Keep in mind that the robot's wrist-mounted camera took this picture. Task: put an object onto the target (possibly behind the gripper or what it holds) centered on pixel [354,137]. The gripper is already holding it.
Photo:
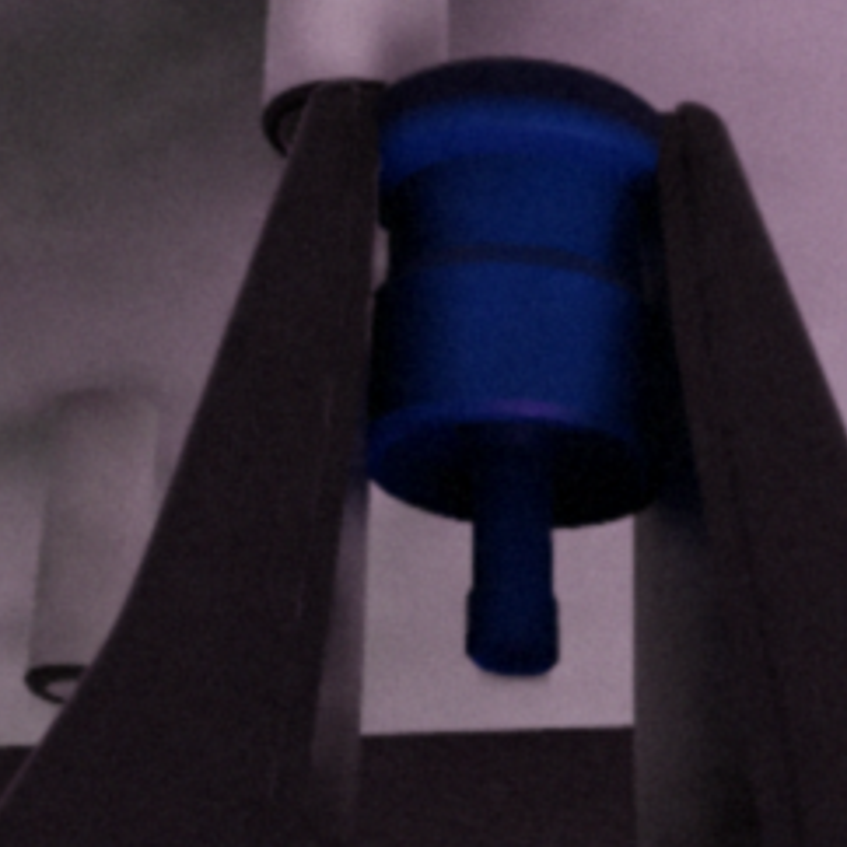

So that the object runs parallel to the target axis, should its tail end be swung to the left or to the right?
right
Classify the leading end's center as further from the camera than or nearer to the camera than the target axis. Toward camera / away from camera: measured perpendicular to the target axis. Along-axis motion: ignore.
nearer
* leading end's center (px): (513, 131)
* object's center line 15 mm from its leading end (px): (512, 483)
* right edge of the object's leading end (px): (674, 141)
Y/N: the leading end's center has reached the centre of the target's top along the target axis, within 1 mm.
yes
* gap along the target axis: 0.5 mm
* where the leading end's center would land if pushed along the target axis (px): (513, 121)
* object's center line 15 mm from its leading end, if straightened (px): (523, 483)
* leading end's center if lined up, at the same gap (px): (354, 147)
